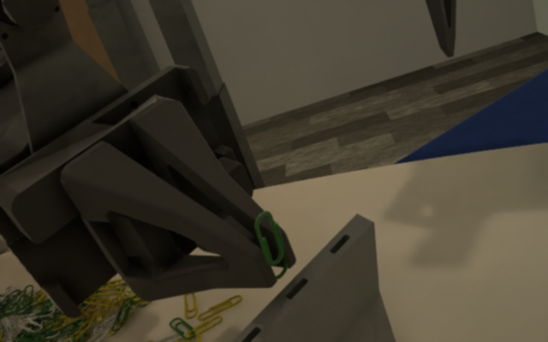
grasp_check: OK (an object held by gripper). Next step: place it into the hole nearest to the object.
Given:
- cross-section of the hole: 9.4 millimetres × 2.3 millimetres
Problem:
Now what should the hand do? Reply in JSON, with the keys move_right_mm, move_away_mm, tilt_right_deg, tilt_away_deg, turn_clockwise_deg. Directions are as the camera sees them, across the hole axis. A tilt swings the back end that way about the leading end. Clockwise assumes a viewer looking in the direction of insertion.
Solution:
{"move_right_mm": 3.7, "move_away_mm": -2.1, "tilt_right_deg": 1, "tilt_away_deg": -2, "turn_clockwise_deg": 1}
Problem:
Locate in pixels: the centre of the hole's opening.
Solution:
[297, 288]
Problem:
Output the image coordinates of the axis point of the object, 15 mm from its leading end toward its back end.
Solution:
[272, 245]
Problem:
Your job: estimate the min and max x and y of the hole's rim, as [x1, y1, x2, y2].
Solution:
[286, 278, 307, 299]
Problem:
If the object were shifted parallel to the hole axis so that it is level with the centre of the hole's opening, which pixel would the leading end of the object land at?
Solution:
[284, 286]
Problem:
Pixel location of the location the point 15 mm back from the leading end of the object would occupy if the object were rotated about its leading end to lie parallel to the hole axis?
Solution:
[273, 246]
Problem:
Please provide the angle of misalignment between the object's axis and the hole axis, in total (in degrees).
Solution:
2
